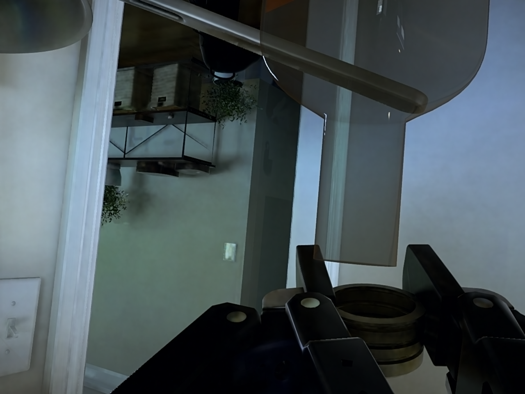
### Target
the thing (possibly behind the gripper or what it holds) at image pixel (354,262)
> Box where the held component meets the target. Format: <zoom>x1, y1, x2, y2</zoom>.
<zoom>240, 154, 480, 394</zoom>
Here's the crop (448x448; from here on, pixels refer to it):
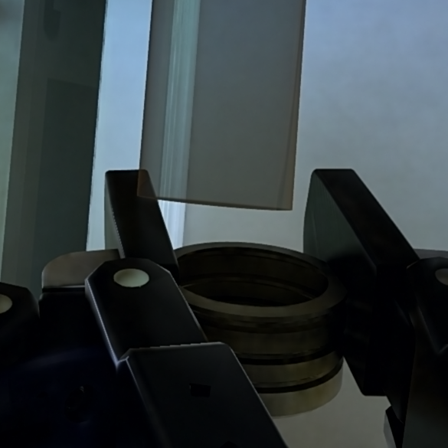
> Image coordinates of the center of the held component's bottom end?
(247, 274)
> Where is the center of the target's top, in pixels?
(213, 202)
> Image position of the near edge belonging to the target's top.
(211, 205)
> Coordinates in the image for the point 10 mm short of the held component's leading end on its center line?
(244, 332)
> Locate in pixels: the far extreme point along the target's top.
(215, 199)
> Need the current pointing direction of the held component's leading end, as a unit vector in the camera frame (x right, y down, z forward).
[0.00, -0.98, -0.19]
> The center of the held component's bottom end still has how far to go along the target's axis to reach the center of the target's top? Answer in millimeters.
10.9 mm
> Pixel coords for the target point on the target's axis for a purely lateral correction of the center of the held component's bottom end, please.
(208, 269)
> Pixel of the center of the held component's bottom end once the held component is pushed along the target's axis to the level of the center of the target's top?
(252, 206)
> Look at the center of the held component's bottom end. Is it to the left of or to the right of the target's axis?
Right
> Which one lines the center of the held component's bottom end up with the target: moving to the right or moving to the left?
Left
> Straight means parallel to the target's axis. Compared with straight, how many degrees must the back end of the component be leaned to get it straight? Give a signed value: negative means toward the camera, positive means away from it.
-15.2°
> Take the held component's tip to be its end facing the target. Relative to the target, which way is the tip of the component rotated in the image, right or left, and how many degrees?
Left, 1.5 degrees
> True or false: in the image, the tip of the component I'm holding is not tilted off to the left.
False
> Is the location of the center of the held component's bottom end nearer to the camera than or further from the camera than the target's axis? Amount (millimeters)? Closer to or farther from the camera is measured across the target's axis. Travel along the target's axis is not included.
Hard to tell from this view: probably between 7.0 mm nearer and 8.0 mm further. A closer look or another angle would help.
